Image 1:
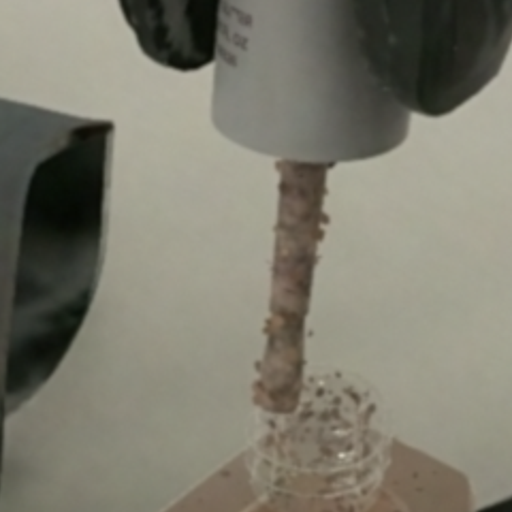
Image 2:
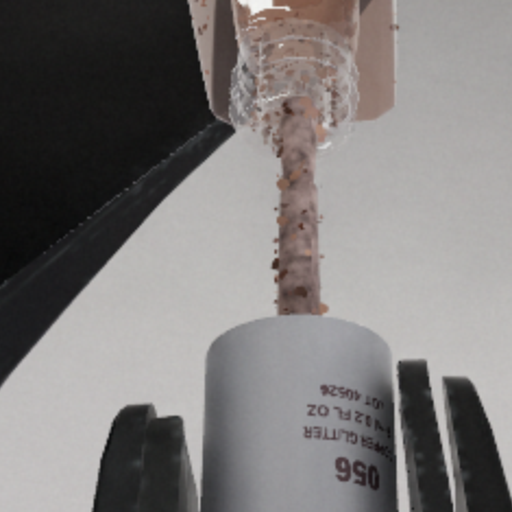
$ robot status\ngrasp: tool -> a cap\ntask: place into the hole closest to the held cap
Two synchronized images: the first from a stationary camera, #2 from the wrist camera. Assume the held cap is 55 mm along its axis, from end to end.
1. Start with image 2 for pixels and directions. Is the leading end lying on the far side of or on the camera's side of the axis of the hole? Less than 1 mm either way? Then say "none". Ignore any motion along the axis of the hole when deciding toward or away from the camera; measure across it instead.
Camera's side
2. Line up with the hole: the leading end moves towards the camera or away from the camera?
Away
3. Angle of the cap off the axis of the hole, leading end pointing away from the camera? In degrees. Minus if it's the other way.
-4
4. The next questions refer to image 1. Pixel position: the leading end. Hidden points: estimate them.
(274, 410)
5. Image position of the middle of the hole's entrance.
(321, 396)
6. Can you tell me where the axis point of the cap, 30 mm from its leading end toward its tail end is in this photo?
(312, 61)
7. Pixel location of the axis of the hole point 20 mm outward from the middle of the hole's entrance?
(336, 180)
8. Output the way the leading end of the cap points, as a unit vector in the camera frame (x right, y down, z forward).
[-0.02, 0.86, 0.51]
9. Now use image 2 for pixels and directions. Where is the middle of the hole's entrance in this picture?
(293, 130)
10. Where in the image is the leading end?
(299, 99)
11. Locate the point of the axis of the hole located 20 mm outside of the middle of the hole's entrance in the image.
(295, 316)
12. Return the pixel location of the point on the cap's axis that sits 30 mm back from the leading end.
(300, 414)
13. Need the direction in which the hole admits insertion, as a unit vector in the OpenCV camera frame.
[-0.03, -0.80, 0.60]
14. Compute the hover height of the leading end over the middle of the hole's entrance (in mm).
1 mm
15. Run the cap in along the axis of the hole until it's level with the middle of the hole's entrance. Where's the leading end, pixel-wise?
(299, 91)
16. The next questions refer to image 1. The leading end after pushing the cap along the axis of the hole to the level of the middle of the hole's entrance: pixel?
(274, 420)
